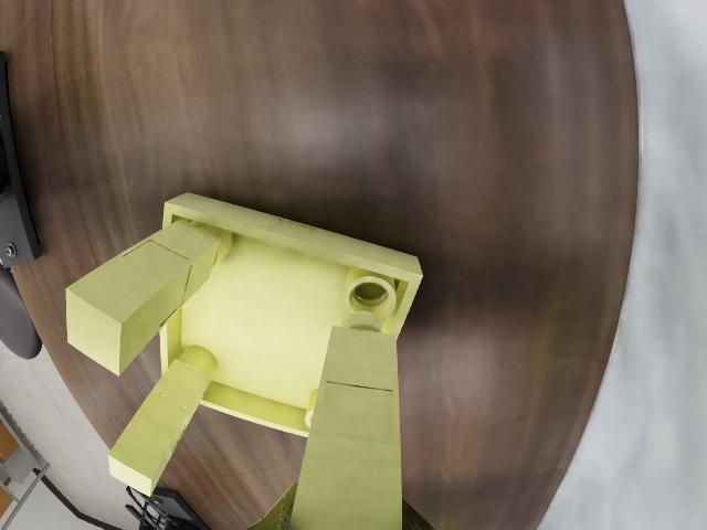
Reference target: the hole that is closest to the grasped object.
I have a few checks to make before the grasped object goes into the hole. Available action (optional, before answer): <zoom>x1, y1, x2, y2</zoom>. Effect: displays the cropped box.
<zoom>230, 220, 470, 460</zoom>
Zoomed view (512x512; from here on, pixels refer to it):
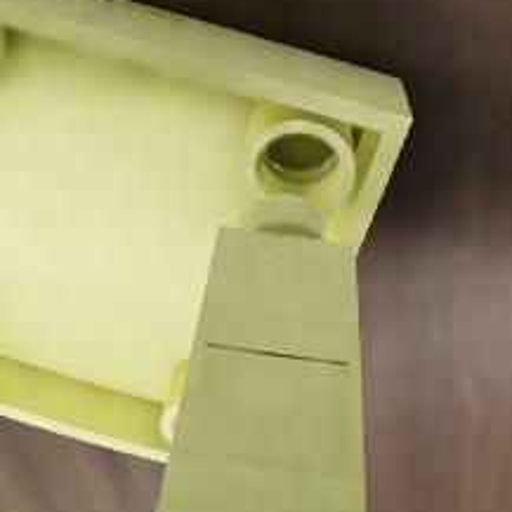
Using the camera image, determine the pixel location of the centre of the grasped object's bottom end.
[283, 225]
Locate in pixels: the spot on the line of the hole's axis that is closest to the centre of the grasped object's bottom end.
[296, 215]
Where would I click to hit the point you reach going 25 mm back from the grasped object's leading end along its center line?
[277, 286]
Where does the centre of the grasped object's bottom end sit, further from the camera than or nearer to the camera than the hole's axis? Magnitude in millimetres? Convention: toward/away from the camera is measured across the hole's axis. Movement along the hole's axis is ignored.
3.1 mm further
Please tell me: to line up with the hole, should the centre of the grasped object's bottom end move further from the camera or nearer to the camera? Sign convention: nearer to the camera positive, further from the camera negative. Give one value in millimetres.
3.1
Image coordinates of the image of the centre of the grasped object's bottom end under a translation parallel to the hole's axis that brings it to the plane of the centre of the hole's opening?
[286, 181]
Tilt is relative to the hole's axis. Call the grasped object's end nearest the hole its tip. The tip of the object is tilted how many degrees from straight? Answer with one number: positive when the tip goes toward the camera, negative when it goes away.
+2°
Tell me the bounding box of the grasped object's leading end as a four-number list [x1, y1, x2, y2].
[242, 191, 324, 257]
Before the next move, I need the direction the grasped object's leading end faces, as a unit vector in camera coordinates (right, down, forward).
[0.07, -0.41, 0.91]
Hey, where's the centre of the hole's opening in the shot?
[298, 172]
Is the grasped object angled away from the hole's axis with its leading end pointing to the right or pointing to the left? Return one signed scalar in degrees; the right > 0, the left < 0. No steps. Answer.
1
